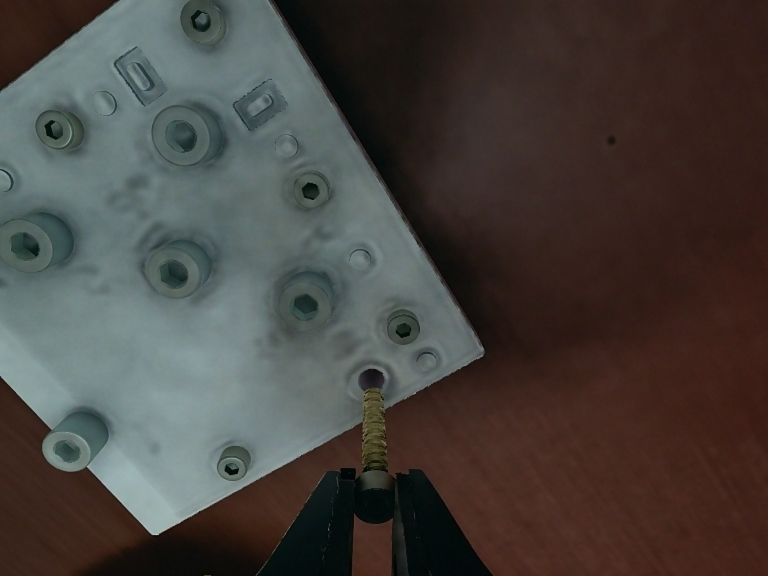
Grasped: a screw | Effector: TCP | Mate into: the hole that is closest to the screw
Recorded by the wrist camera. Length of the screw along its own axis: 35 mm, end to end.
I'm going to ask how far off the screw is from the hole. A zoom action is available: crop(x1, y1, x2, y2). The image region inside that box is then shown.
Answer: crop(260, 300, 460, 500)
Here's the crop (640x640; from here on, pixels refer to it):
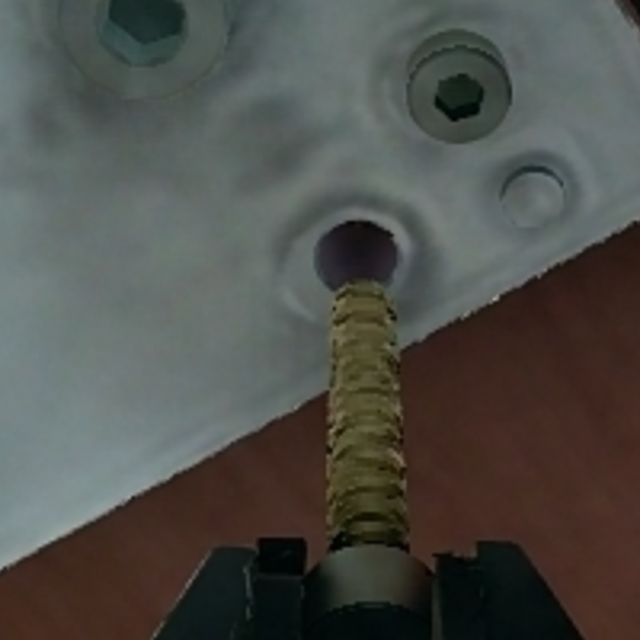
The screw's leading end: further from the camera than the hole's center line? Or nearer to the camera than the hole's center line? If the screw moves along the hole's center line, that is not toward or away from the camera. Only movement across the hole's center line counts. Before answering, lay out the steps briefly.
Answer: Leading end at (362, 300), hole at (357, 258)
Gap along the axis ≈ 12.3 mm
Pushed straight in, it lands at (364, 222)
Its miss has a component of 35.7 px nearer to the camera
Scale that way ≈ 11.05 px/mm
Offset = 35.7 / 11.05 = 3.2 mm
Answer: nearer
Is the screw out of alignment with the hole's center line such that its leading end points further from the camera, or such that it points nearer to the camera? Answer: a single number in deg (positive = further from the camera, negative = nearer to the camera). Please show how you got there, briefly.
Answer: If it were straight, the screw would be seen about 30° from end-on
It's seen about 34° from end-on
Its tail end leans 34 - 30 = 4° further from the camera, so its leading end points nearer to the camera
Answer: -4
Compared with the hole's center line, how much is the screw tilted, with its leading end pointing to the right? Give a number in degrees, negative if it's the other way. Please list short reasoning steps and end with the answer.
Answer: Leading end at (362, 300)
30 mm back along its center line: (369, 598)
If it were straight, that would be at (358, 570)
The difference has a component of 12.1 px to the right
At about 17.63 px/mm, that's 12.1 / 17.63 = 0.7 mm
Its tail end leans asin(0.7 / 30) = 1° that way, so its leading end points to the left
Answer: -1
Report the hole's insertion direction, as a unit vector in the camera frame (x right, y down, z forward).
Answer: [-0.01, -0.31, 0.95]
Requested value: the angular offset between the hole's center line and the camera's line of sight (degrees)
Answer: 28°
